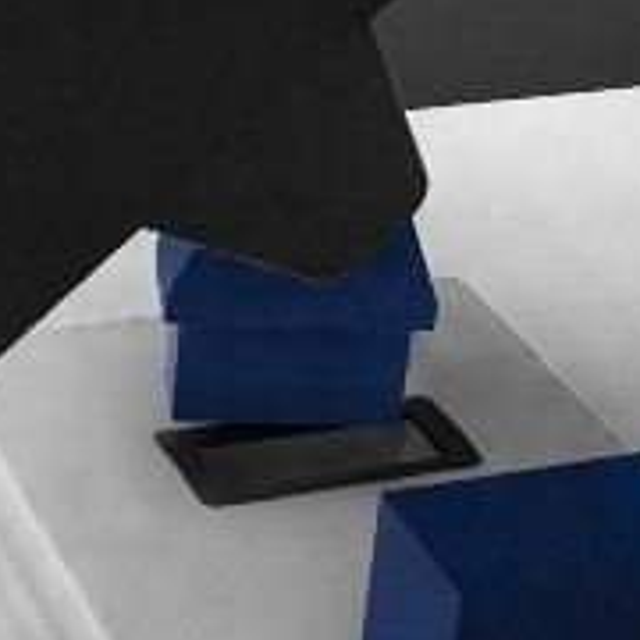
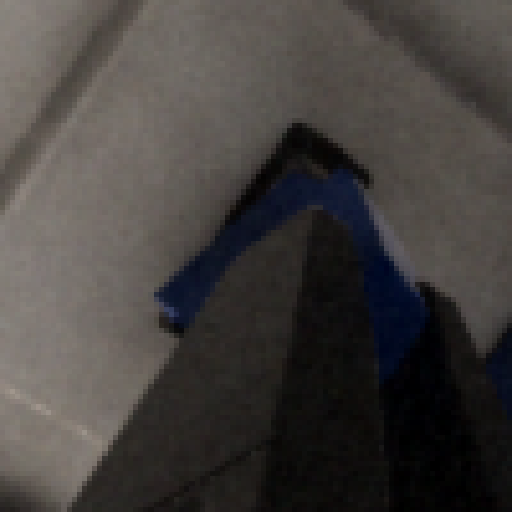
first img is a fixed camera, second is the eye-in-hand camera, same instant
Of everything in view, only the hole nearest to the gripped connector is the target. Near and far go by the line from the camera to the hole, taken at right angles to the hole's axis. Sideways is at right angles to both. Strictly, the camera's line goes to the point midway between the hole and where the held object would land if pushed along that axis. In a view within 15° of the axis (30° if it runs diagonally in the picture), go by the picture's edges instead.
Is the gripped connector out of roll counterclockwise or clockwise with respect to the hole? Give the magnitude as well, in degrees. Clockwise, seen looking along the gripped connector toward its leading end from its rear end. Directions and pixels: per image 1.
clockwise, 16 degrees

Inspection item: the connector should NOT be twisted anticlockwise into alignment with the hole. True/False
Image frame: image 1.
False

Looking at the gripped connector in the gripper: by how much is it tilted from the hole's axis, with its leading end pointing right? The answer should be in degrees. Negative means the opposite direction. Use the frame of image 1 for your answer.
-1

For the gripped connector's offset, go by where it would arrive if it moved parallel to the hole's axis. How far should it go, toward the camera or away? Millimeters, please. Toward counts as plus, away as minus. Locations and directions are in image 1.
+2.1 mm

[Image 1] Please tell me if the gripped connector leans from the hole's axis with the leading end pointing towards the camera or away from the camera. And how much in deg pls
towards, 1 degree
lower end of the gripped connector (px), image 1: (280, 402)
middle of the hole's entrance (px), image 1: (321, 448)
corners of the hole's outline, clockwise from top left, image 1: (190, 441), (411, 409), (450, 456), (225, 490)
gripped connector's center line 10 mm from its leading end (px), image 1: (293, 291)
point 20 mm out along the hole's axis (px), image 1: (345, 223)
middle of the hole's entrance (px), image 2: (268, 248)
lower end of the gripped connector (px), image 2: (242, 257)
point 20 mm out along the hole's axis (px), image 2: (365, 303)
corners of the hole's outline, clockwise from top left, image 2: (297, 147), (349, 187), (241, 348), (185, 311)
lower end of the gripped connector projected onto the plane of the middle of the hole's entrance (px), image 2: (230, 250)
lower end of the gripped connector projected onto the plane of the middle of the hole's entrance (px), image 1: (278, 431)

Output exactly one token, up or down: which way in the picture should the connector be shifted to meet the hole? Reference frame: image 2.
up

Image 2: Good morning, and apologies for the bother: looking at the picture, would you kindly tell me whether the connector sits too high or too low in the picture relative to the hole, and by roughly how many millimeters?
Too low, by 2.0 mm
